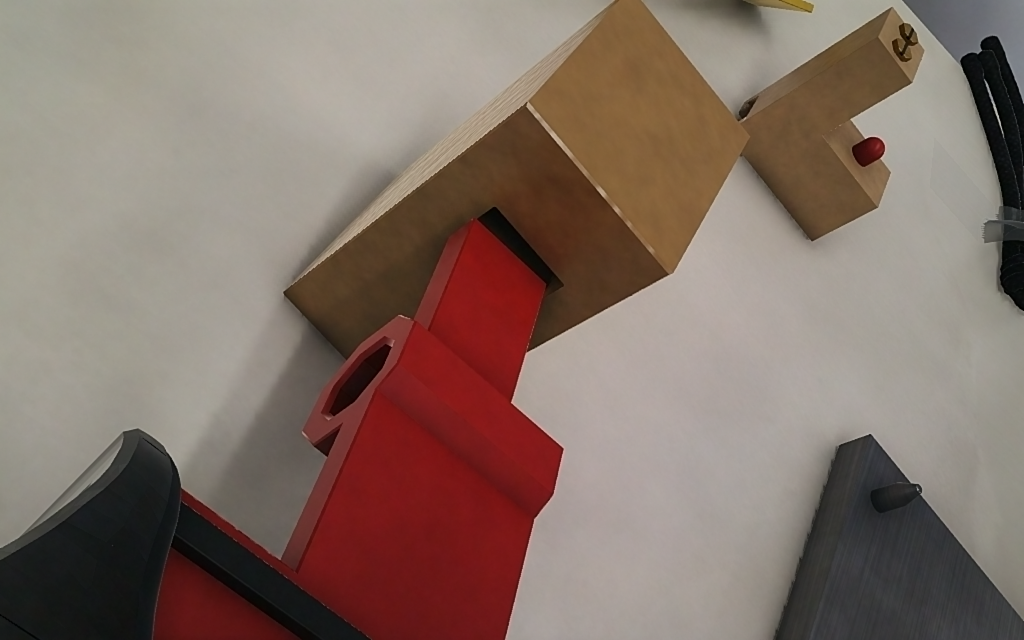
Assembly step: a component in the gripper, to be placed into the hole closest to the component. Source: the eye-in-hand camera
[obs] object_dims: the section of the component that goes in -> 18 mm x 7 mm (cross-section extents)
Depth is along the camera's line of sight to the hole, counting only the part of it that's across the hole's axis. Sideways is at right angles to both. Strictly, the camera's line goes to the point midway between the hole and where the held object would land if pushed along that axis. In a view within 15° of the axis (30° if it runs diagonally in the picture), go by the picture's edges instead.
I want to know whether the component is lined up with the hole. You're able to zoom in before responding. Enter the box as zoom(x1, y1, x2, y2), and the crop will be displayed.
zoom(280, 170, 730, 620)
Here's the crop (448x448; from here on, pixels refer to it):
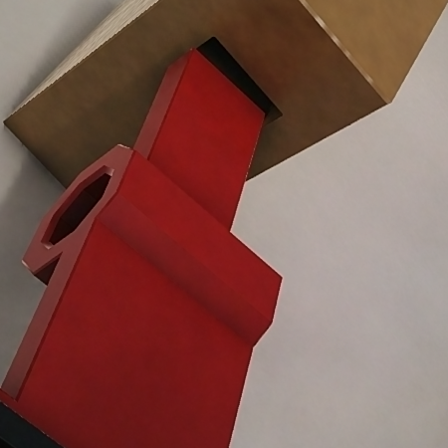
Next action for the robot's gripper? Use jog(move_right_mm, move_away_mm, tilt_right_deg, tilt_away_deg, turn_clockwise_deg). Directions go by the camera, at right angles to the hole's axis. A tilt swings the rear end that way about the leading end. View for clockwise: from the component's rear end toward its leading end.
jog(1.9, -0.4, -11, 7, 0)
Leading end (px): (217, 90)
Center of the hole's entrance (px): (234, 84)
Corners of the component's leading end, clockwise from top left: (167, 66), (194, 46), (266, 113), (239, 132)
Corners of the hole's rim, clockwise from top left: (186, 55), (214, 35), (283, 114), (254, 131)
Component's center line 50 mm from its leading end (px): (144, 290)
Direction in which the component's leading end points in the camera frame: [0.20, -0.61, 0.77]
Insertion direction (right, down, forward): [0.41, -0.58, 0.71]
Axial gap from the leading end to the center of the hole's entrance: 3.5 mm
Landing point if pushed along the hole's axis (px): (225, 79)
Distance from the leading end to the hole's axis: 2.0 mm
